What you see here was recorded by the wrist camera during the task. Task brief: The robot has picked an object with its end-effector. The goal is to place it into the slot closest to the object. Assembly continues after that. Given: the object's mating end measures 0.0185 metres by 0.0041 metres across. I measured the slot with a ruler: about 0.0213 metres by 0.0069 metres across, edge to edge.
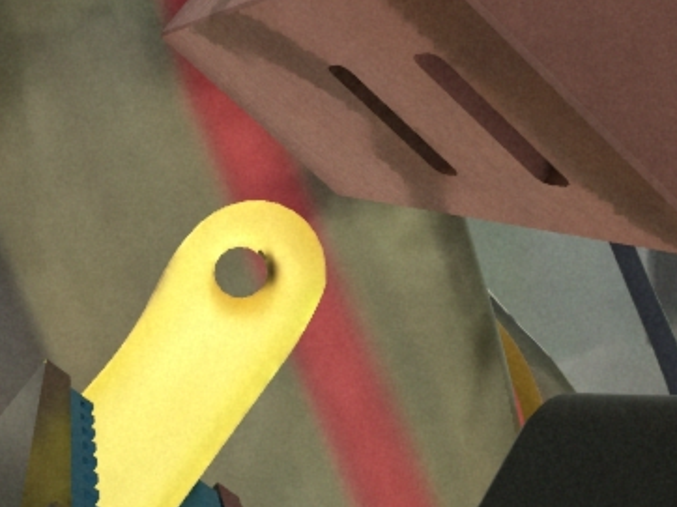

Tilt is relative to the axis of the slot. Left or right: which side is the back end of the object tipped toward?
Right

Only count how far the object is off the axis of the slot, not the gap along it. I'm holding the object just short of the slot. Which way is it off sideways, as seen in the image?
Left.

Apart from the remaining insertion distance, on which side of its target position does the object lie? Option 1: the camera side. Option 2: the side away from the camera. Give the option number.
1

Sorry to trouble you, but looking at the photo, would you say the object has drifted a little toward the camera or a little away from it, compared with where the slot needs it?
toward
